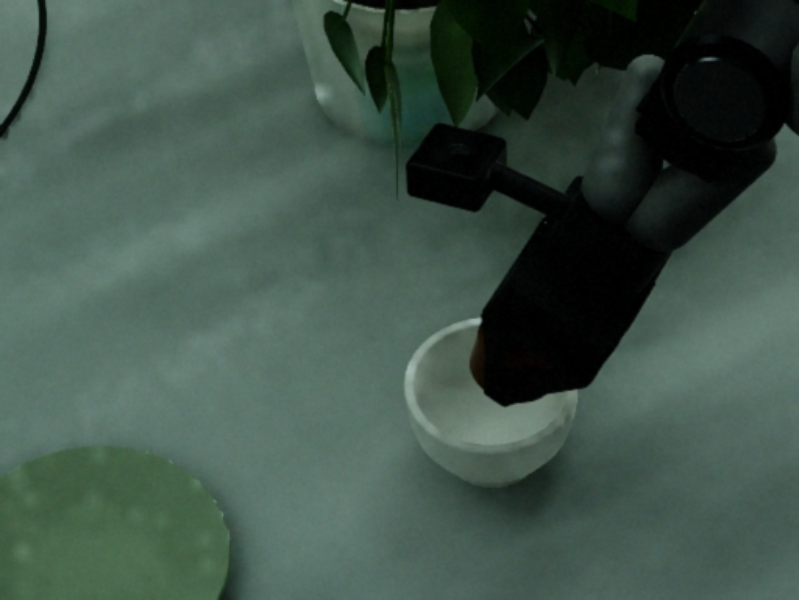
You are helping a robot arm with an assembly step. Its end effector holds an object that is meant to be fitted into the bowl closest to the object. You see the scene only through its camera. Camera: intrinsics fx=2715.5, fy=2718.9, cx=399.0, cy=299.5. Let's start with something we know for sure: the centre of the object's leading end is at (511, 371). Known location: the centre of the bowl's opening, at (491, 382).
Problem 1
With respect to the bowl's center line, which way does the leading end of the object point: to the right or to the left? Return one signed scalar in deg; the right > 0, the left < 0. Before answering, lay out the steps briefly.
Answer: Leading end at (511, 371)
20 mm back along its center line: (519, 346)
If it were straight, that would be at (511, 347)
The difference has a component of 8.0 px to the right
At about 1.84 px/mm, that's 8.0 / 1.84 = 4.3 mm
Its tail end leans asin(4.3 / 20) = 12° that way, so its leading end points to the left
So: -12

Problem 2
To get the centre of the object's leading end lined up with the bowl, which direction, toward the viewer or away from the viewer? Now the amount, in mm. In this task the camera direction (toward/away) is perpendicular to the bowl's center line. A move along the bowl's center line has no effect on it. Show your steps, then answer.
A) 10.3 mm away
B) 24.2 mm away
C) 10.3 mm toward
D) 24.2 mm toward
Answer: Leading end at (511, 371), bowl at (491, 382)
Gap along the axis ≈ 22.3 mm
Pushed straight in, it lands at (512, 396)
Its miss has a component of 14.4 px toward the viewer
Scale that way ≈ 1.4 px/mm
Offset = 14.4 / 1.4 = 10.3 mm
So: A

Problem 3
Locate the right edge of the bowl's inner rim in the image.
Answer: (569, 381)

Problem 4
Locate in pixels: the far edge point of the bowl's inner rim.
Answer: (490, 322)

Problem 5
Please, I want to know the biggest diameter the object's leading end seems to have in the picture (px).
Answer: 87 px

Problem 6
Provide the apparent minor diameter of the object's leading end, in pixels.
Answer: 63 px

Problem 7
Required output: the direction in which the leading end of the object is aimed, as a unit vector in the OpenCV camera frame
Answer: [-0.18, 0.68, 0.71]
